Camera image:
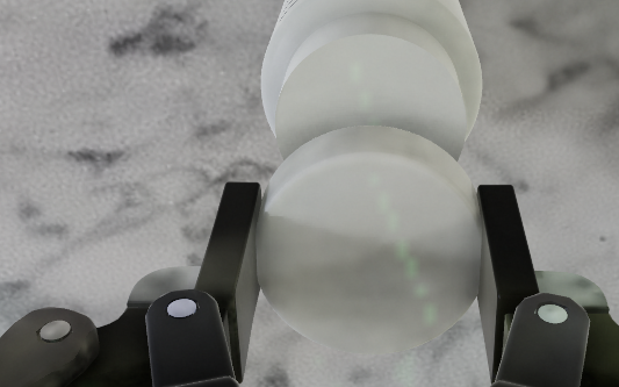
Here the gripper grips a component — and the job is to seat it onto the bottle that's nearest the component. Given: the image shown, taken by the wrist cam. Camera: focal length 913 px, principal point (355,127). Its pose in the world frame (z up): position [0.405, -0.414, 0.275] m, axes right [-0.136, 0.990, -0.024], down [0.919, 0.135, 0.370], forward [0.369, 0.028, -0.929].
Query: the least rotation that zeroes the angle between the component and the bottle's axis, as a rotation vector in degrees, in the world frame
[0, -2, 0]

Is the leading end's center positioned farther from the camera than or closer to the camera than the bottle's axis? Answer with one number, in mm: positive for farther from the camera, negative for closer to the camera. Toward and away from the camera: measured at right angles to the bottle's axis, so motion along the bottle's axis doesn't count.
19

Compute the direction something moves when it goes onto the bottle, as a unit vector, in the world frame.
[0.00, 0.00, -1.00]

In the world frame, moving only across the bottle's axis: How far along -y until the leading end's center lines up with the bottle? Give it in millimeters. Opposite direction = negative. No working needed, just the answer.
3

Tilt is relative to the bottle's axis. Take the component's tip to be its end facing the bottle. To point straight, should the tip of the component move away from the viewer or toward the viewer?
away

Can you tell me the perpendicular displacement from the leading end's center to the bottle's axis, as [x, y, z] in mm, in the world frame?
[-19.1, -2.8, 0.0]

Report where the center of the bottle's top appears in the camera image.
(370,126)

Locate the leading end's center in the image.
(370,226)

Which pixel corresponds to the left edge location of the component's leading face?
(259,223)

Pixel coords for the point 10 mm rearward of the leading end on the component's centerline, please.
(369,250)

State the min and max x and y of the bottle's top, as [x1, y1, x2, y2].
[275, 34, 466, 211]

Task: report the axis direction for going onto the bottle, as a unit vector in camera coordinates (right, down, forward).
[0.02, -0.37, 0.93]

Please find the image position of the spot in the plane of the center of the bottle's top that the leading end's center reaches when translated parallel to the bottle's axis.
(370,208)
